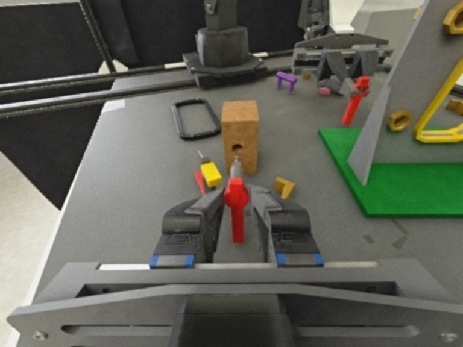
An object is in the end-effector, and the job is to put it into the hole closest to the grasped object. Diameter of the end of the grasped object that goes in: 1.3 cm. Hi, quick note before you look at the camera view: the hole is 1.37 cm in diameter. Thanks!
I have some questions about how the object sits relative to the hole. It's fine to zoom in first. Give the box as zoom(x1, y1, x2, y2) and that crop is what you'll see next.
zoom(200, 120, 300, 220)
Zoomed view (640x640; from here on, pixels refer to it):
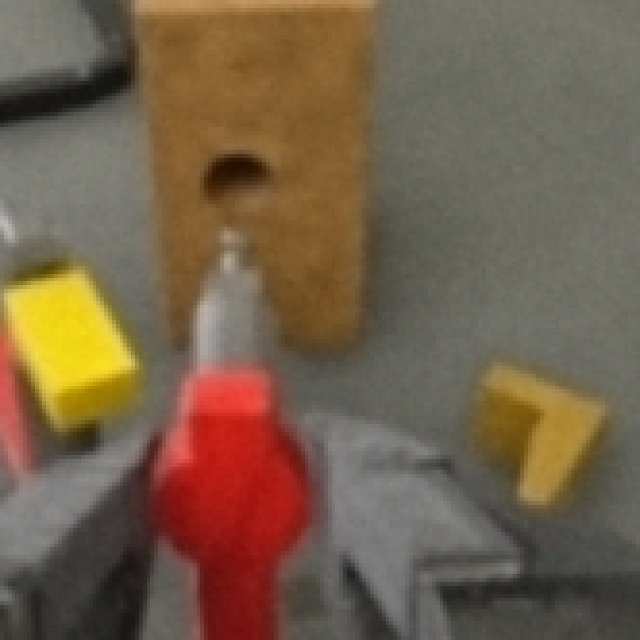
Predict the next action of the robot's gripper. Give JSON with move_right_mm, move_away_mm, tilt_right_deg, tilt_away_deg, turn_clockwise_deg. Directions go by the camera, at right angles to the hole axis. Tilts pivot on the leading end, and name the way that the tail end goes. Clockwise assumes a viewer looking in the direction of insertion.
{"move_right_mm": 0.5, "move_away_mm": -2.0, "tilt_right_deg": 0, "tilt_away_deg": 12, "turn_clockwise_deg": 0}
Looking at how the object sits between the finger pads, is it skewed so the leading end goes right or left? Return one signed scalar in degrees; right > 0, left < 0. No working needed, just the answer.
1
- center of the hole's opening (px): [238, 183]
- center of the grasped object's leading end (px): [235, 250]
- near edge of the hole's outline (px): [238, 153]
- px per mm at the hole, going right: 5.3
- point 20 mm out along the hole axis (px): [238, 251]
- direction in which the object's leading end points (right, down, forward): [0.03, -0.52, 0.85]
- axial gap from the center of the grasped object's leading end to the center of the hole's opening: 17.2 mm
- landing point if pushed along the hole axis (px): [235, 192]
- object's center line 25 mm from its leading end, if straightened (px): [235, 346]
